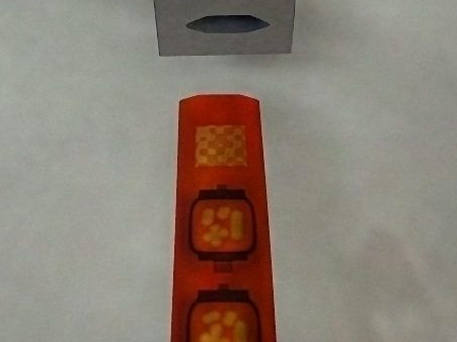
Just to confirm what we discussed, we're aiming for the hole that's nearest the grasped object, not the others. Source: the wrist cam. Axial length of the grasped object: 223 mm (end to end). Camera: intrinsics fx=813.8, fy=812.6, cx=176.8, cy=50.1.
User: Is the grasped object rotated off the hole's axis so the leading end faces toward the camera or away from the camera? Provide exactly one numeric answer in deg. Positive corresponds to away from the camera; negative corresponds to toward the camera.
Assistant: +5.4
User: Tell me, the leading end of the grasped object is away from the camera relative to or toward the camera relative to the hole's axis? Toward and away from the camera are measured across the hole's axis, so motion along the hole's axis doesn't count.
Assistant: away
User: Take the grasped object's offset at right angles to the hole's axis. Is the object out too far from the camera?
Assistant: Yes
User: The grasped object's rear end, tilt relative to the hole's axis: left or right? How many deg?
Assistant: 0.0 degrees
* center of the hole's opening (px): [227, 24]
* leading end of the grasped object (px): [219, 99]
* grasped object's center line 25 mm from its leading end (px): [220, 170]
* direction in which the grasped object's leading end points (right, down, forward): [0.02, -0.68, 0.73]
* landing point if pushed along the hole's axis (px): [218, 43]
